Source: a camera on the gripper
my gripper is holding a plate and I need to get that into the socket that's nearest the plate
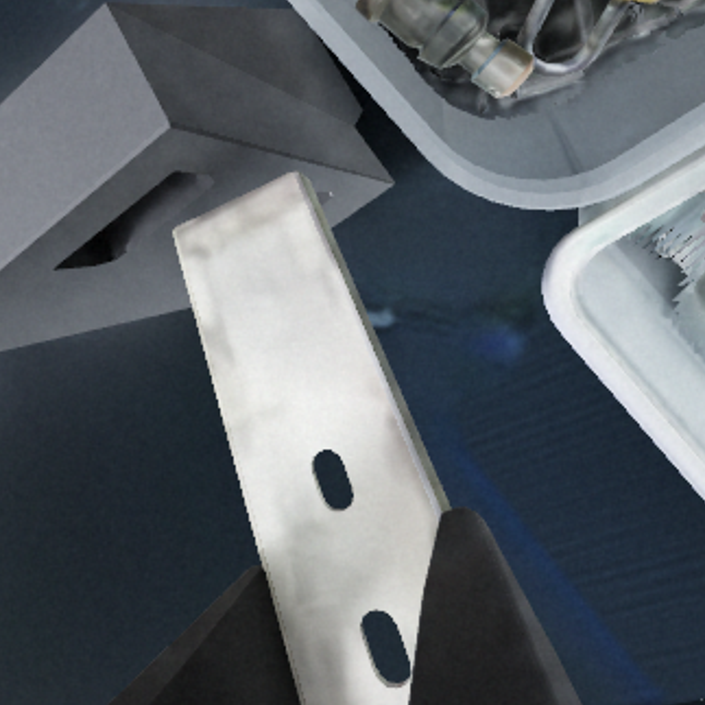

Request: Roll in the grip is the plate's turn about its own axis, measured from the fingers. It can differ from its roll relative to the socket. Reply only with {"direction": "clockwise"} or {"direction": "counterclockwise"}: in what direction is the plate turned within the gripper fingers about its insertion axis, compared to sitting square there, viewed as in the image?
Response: {"direction": "clockwise"}
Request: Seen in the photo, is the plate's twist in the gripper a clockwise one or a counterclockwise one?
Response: It's a clockwise twist.
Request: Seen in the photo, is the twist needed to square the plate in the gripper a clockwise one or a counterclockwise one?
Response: It's a counterclockwise twist.
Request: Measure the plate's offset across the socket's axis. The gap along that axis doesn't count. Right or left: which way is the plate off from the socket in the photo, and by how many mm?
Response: Right, 15 mm
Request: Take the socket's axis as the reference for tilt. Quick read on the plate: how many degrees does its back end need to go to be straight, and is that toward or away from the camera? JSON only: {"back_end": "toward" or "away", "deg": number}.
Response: {"back_end": "away", "deg": 2.2}
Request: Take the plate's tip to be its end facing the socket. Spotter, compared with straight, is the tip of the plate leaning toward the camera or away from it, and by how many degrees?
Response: Away from the camera, 2.2°
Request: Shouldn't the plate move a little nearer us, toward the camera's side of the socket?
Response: No
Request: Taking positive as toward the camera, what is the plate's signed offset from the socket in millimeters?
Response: +5 mm
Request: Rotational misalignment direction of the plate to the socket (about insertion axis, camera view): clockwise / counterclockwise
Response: clockwise
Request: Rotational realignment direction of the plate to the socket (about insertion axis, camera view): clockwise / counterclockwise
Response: counterclockwise
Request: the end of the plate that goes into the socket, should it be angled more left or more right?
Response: left
